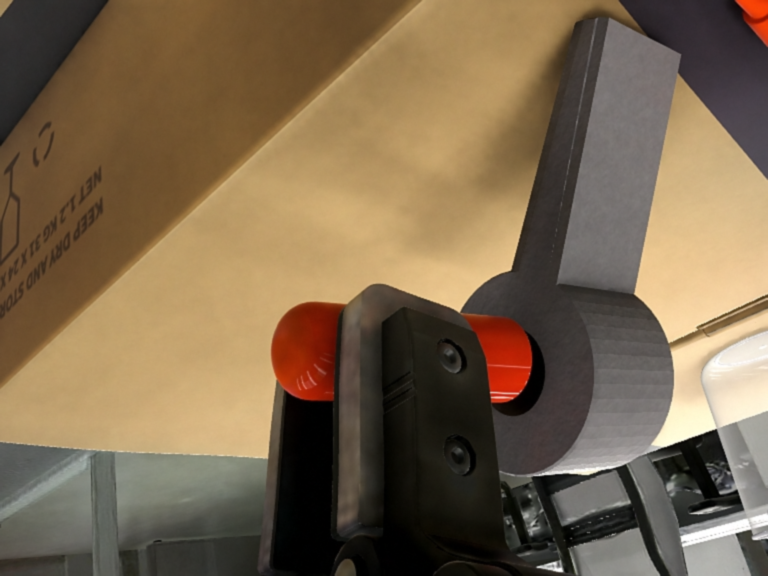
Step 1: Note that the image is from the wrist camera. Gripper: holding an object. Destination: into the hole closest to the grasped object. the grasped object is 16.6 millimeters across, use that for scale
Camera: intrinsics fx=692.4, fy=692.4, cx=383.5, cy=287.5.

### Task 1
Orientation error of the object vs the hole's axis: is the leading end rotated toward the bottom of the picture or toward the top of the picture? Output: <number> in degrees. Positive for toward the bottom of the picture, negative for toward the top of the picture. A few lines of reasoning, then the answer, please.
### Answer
Leading end at (501, 359)
30 mm back along its center line: (375, 353)
If it were straight, that would be at (376, 353)
The difference has a component of 0.1 px toward the bottom of the picture
At about 5.87 px/mm, that's 0.1 / 5.87 = 0.0 mm
Its back end leans asin(0.0 / 30) = 0° that way
Final answer: 0
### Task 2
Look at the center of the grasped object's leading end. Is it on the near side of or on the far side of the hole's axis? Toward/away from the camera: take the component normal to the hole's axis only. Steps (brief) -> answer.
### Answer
Leading end at (501, 359), hole at (511, 371)
Gap along the axis ≈ 6.4 mm
Pushed straight in, it lands at (524, 360)
Its miss has a component of 13.1 px to the near side
Scale that way ≈ 3.64 px/mm
Offset = 13.1 / 3.64 = 3.6 mm
Final answer: Near side
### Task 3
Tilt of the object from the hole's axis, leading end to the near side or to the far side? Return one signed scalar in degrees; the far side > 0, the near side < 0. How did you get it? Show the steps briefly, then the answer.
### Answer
If it were straight, the object would be seen about 45° from end-on
It's seen about 46° from end-on
Its back end leans 46 - 45 = 1° to the far side, so its leading end points to the near side
Final answer: -1
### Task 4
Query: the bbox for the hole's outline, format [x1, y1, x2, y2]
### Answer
[480, 327, 545, 416]
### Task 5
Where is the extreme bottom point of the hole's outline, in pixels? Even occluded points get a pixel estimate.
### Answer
(510, 416)
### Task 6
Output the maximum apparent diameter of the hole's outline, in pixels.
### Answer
89 px
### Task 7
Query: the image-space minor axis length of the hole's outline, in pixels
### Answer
65 px
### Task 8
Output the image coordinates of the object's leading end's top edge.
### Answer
(502, 316)
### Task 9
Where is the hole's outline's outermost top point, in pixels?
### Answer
(511, 326)
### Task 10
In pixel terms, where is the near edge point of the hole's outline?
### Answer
(545, 372)
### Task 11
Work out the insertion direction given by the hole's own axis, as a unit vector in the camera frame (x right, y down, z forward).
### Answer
[0.81, 0.09, 0.58]
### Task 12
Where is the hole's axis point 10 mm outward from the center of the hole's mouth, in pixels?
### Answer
(475, 369)
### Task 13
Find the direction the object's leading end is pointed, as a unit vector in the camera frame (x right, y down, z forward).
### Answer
[0.82, 0.09, 0.56]
